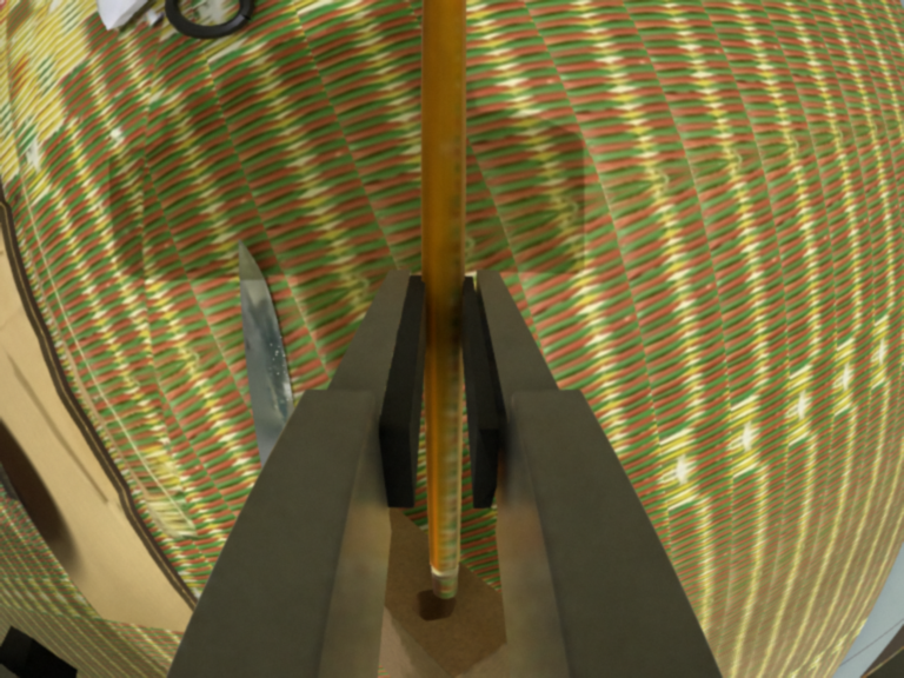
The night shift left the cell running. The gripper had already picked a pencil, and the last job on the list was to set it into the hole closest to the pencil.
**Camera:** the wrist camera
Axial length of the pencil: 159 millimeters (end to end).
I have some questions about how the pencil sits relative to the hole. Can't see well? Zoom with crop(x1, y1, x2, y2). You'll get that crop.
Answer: crop(370, 500, 520, 650)
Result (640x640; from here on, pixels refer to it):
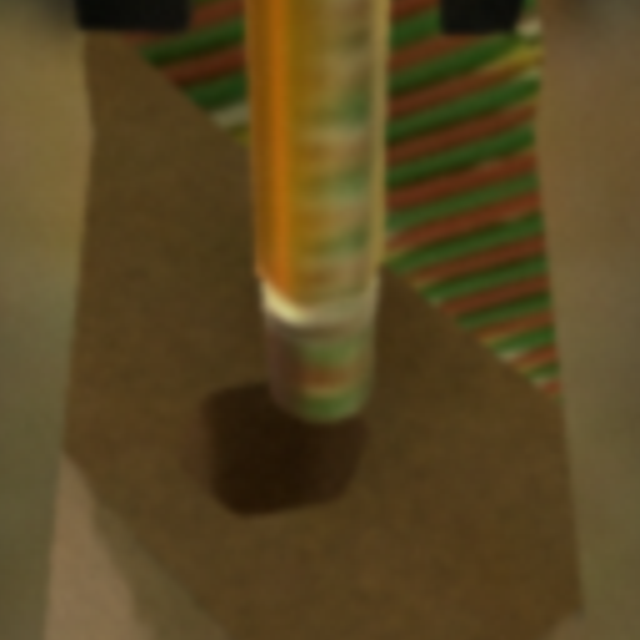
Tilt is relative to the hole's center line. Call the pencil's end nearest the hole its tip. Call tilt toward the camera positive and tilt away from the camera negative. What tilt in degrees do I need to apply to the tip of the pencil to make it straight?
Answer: +4.0°
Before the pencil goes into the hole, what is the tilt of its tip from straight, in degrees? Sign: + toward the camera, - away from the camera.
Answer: -4.0°
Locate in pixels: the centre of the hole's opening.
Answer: (272, 445)
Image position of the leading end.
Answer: (321, 391)
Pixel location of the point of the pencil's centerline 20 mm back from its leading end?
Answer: (319, 197)
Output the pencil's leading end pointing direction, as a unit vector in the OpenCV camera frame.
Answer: [0.00, 0.94, 0.34]
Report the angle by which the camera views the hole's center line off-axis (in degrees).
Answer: 38.9
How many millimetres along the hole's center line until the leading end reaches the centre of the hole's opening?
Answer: 6.2 mm
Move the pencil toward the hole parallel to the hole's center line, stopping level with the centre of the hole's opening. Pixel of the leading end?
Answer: (322, 447)
